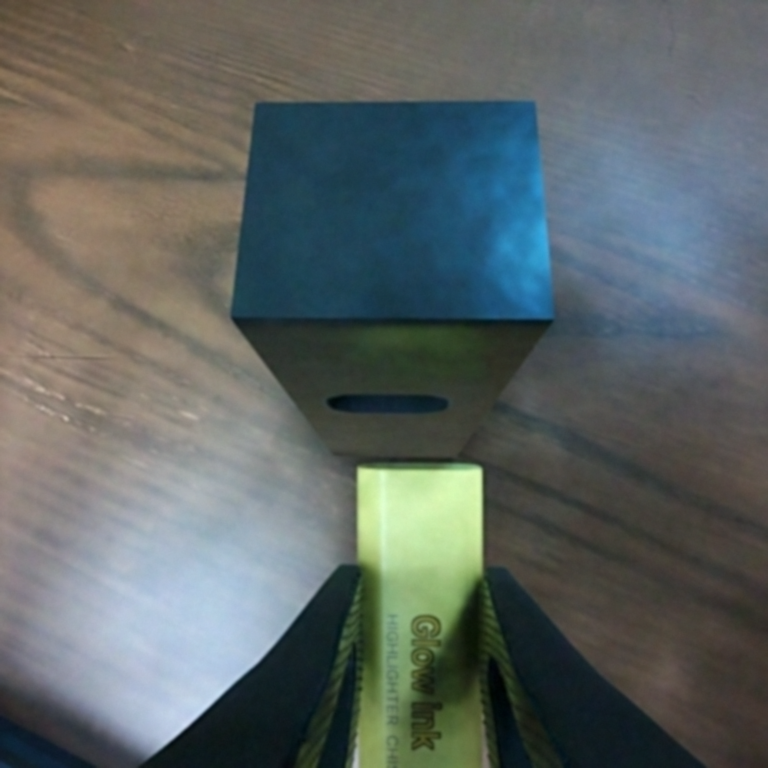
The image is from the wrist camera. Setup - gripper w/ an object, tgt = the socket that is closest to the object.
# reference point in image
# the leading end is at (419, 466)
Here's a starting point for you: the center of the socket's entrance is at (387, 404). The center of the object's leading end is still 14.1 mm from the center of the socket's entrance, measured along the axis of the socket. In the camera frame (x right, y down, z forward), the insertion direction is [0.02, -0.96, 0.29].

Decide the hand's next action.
Tilt the object's rear end 13° closer to the camera, pivoting on its leading end. Move the object 7 mm left and 7 mm farther from the camera. Then push it straight in.

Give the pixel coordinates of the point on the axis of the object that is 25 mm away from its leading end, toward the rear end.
(419, 596)

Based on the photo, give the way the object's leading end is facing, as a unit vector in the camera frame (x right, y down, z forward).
[0.00, -1.00, 0.07]

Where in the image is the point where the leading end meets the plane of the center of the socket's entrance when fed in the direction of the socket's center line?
(419, 396)

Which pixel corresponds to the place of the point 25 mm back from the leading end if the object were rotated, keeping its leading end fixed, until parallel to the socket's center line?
(419, 603)

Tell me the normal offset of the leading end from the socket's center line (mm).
9
